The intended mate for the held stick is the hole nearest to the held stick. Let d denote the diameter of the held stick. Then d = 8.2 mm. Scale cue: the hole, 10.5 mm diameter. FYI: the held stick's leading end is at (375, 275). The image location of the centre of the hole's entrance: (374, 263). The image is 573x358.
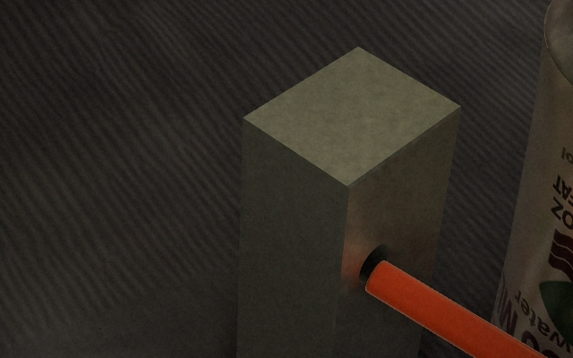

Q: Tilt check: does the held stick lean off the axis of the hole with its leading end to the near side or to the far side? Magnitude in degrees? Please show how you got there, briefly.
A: Leading end at (375, 275)
20 mm back along its center line: (451, 321)
If it were straight, that would be at (445, 324)
The difference has a component of 4.6 px to the far side
At about 1.56 px/mm, that's 4.6 / 1.56 = 2.9 mm
Its rear end leans asin(2.9 / 20) = 8° that way, so its leading end points to the near side
So: Near side, 8°
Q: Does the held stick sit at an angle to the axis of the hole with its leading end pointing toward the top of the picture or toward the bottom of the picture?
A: Down
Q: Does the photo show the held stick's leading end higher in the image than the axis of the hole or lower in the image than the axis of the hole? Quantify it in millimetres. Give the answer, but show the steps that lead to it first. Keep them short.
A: Leading end at (375, 275), hole at (374, 263)
Gap along the axis ≈ 1.9 mm
Pushed straight in, it lands at (369, 271)
Its miss has a component of 9.5 px toward the bottom of the picture
Scale that way ≈ 4.43 px/mm
Offset = 9.5 / 4.43 = 2.1 mm
So: Lower, 2.1 mm
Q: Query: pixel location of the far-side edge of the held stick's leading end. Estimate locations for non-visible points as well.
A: (379, 278)
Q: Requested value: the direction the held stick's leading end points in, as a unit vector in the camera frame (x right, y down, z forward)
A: [-0.81, -0.47, 0.36]
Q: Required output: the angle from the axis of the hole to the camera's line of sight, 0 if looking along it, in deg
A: 66°
